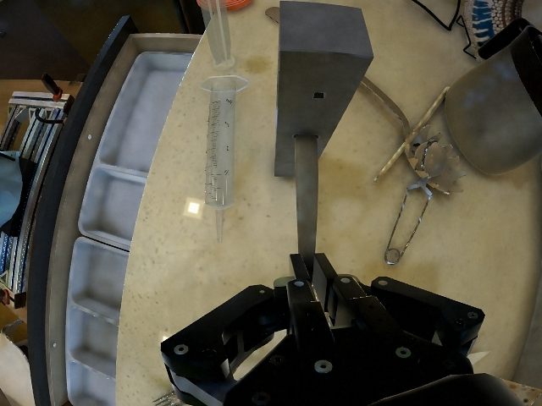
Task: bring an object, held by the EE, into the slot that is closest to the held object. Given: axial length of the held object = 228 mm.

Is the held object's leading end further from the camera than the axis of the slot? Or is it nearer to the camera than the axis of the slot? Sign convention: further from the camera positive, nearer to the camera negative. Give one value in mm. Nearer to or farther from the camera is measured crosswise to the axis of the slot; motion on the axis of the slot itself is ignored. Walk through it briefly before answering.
Leading end at [305, 134], slot at [306, 136]
Gap along the axis ≈ 0.2 mm
Pushed straight in, it lands at [305, 134]
Its miss has a component of 2.4 px nearer to the camera
Scale that way ≈ 0.6 px/mm
Offset = 2.4 / 0.6 = 4.0 mm
Answer: -4.0
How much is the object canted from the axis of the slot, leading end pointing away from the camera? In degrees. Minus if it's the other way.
-9
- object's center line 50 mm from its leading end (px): [306, 212]
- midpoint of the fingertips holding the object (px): [306, 267]
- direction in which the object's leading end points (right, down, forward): [0.00, -1.00, -0.01]
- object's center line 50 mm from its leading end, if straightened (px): [307, 211]
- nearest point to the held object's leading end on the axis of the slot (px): [306, 137]
